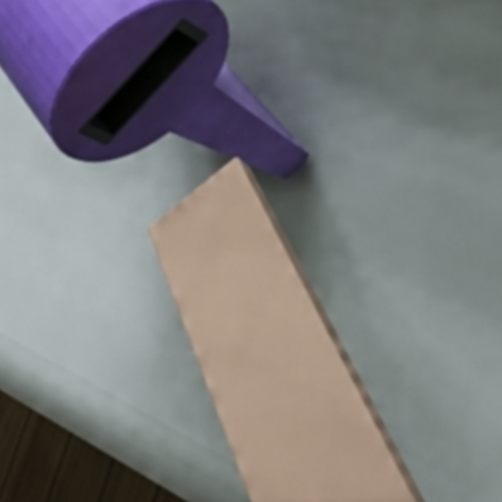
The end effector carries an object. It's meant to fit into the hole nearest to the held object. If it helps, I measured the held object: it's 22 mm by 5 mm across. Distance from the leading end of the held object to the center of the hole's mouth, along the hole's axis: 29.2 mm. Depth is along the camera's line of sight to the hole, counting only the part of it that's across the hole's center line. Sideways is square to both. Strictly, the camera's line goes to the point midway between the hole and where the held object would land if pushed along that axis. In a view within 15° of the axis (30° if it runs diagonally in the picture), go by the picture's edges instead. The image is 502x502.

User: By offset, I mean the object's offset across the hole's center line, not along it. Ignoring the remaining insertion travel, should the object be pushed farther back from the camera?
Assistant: Yes.

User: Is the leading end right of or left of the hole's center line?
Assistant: Left

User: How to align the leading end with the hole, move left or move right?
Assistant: Right

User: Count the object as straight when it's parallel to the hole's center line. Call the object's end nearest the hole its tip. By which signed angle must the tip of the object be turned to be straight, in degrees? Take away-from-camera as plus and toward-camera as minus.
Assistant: -21°

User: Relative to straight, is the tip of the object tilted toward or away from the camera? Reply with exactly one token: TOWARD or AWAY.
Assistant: AWAY

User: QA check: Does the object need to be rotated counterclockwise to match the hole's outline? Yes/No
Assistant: Yes

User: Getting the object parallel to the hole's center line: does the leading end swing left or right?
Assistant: Left

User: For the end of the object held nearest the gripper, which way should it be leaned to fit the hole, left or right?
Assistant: right

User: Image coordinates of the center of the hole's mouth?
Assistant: (143,82)

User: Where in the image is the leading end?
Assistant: (199,199)

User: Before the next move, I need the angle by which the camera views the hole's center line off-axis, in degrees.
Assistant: 58°

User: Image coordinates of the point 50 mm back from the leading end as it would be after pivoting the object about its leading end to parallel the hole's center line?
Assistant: (385,434)

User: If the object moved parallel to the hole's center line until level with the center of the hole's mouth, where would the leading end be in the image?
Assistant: (114,93)

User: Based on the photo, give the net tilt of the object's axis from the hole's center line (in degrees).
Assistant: 23°
